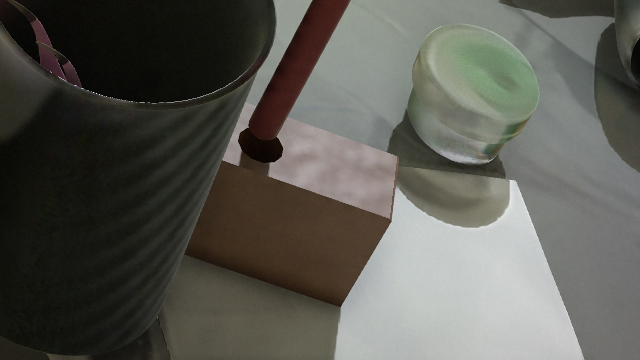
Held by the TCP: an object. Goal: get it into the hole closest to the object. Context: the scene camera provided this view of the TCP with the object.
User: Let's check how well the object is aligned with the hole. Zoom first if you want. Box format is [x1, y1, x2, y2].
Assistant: [170, 50, 330, 210]
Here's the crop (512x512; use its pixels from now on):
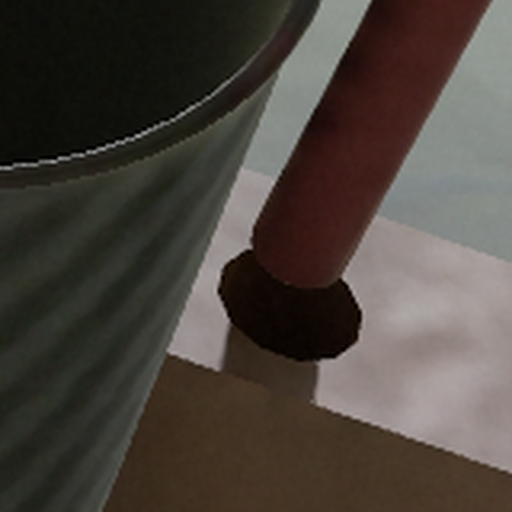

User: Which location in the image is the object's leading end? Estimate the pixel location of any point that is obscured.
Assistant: (293,258)

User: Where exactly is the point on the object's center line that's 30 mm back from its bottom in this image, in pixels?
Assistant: (419,23)

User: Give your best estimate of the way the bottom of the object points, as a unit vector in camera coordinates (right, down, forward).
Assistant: [-0.37, 0.63, 0.68]

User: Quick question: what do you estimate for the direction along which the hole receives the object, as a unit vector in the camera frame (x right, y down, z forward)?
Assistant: [-0.35, 0.65, 0.68]

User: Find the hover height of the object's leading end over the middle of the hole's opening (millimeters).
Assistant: 1 mm

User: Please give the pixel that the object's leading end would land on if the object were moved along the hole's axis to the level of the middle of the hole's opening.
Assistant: (288,267)

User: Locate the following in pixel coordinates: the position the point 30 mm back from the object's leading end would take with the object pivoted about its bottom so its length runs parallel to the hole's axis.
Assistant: (412,17)

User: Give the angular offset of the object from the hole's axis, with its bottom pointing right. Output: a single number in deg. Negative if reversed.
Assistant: -1

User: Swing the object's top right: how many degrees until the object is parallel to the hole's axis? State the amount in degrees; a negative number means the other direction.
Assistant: -1

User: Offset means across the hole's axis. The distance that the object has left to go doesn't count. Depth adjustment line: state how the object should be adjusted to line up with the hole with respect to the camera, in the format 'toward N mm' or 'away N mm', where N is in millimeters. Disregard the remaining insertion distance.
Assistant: toward 4 mm

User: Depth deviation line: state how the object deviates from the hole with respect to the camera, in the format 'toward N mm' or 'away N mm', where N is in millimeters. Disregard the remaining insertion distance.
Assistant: away 4 mm
